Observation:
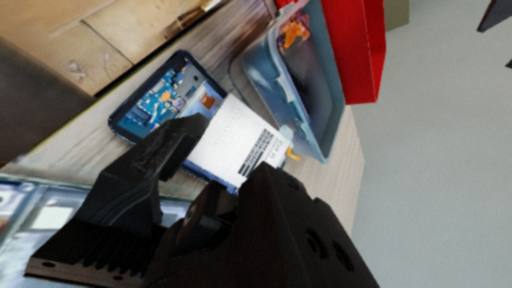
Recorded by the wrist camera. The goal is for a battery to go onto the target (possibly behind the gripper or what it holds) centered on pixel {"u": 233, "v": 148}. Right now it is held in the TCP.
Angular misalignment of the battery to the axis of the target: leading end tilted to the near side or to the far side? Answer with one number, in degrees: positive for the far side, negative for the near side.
21
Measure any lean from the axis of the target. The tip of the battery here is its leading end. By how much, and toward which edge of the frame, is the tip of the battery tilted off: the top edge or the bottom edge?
3° toward the top edge
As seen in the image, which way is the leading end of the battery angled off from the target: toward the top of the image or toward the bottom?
top
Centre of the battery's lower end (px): (245, 149)
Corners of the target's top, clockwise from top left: (97, 126), (183, 43), (286, 157), (264, 213)
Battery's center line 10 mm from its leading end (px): (249, 150)
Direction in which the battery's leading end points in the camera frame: [-0.39, -0.04, 0.92]
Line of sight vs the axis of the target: 36°
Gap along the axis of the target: 17.1 mm
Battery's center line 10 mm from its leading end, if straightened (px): (253, 150)
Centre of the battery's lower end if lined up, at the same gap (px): (245, 149)
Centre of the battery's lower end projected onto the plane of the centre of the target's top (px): (233, 148)
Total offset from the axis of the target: 0.7 mm
